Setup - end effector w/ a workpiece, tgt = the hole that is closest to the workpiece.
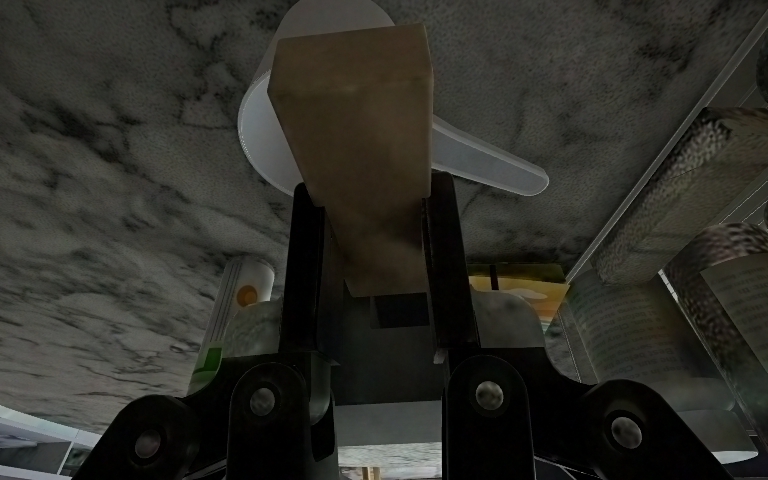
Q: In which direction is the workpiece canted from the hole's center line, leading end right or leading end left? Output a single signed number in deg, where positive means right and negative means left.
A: 0

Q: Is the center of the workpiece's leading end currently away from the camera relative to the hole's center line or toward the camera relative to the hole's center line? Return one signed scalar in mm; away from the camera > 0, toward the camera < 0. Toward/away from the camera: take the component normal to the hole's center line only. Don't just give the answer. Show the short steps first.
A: Leading end at (388, 275), hole at (409, 304)
Gap along the axis ≈ 7.0 mm
Pushed straight in, it lands at (390, 286)
Its miss has a component of 20.3 px away from the camera
Scale that way ≈ 2.62 px/mm
Offset = 20.3 / 2.62 = 7.7 mm
Answer: 7.7

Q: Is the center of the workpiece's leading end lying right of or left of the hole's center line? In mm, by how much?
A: Left, 5.2 mm

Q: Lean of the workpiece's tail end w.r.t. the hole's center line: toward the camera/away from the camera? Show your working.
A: If it were straight, the workpiece would be seen about 34° from end-on
It's seen about 27° from end-on
Its tail end leans 34 - 27 = 7° toward the camera, so its leading end points away from the camera
Answer: Toward

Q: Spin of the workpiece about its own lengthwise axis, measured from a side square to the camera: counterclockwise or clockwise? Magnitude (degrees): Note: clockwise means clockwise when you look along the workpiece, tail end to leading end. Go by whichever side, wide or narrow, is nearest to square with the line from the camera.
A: Clockwise, 7°

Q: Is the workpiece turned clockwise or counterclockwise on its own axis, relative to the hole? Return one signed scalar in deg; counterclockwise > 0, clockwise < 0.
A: 0
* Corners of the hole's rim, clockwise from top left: (370, 287), (445, 281), (452, 323), (370, 329)
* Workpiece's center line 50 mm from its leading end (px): (369, 168)
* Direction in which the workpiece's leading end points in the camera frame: [0.09, 0.53, 0.84]
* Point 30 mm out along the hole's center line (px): (403, 248)
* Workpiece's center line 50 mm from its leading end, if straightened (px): (366, 149)
